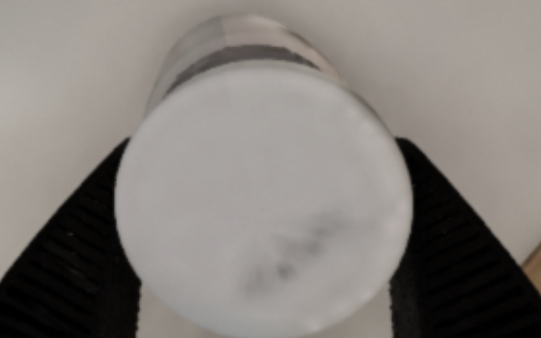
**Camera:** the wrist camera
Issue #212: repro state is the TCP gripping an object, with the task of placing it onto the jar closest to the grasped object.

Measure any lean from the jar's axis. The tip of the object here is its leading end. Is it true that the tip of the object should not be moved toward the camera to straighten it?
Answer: No

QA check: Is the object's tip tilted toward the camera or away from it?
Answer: The tip is tilted 5° away from the camera.

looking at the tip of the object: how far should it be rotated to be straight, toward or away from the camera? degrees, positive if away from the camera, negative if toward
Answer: -5°

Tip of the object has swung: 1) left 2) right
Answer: 2

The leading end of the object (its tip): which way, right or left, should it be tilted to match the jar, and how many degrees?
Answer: Left, 8°

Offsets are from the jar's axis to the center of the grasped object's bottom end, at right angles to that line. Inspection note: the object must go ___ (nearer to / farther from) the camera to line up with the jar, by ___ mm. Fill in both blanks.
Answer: Nearer to, 2 mm

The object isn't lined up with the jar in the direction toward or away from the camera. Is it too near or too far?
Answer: Too far
